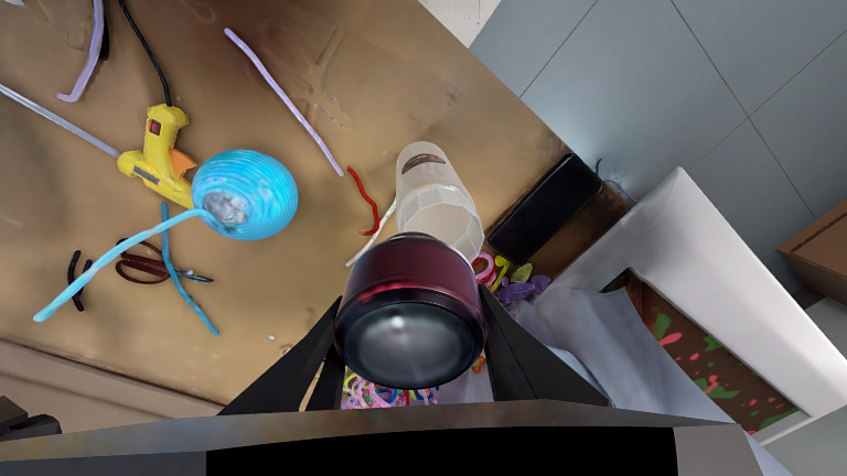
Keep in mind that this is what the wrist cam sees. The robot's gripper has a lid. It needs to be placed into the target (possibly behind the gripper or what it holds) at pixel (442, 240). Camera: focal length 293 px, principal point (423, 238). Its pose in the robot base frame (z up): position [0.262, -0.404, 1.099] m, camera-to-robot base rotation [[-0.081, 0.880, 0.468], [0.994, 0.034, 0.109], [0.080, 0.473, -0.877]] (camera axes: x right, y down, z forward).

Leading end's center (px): (413, 262)
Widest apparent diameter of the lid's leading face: 74 px
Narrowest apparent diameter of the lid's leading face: 59 px
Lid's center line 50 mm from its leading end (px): (411, 323)
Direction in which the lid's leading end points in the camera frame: [-0.01, -0.52, 0.86]
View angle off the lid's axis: 35.9°
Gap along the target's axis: 32.5 mm
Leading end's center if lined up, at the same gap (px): (449, 265)
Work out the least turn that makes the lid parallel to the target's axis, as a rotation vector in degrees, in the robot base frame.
[-4, -3, 0]
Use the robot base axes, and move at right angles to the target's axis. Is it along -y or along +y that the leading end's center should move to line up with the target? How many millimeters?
+y, 23.4 mm
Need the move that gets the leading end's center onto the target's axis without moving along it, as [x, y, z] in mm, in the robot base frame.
[2.0, 23.4, 0.0]
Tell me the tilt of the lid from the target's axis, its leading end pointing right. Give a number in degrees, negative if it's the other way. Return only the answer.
4.5
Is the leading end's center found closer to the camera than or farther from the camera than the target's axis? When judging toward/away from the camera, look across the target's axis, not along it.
Closer
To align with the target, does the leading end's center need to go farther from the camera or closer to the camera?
Farther
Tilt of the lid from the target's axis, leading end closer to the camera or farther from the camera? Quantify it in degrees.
Closer, 2.1°
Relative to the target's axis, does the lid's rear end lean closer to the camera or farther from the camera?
Farther
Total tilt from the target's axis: 5.0°
